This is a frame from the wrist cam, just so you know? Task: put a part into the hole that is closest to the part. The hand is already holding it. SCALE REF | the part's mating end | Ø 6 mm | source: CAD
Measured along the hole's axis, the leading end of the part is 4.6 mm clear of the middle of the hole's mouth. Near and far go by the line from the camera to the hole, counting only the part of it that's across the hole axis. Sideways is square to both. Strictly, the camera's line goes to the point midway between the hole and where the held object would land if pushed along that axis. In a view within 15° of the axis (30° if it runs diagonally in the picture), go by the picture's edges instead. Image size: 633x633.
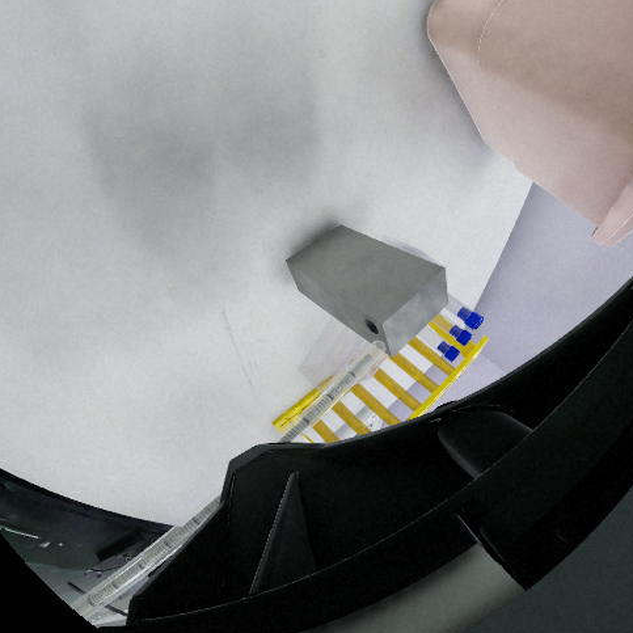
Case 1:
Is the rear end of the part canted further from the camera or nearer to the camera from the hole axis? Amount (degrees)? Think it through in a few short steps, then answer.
If it were straight, the part would be seen about 70° from end-on
It's seen about 57° from end-on
Its rear end leans 70 - 57 = 13° nearer to the camera, so its leading end points further from the camera
So: Nearer, 13°

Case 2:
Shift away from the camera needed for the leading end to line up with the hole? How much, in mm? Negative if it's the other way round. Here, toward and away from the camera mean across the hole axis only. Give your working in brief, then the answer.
Leading end at (381, 344), hole at (371, 326)
Gap along the axis ≈ 4.6 mm
Pushed straight in, it lands at (389, 337)
Its miss has a component of 6.3 px nearer to the camera
Scale that way ≈ 0.86 px/mm
Offset = 6.3 / 0.86 = 7.3 mm
So: 7.3
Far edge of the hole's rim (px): (369, 328)
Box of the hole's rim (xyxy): [364, 319, 378, 334]
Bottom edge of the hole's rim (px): (377, 333)
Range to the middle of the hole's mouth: 14.9 cm
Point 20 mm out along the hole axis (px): (336, 355)
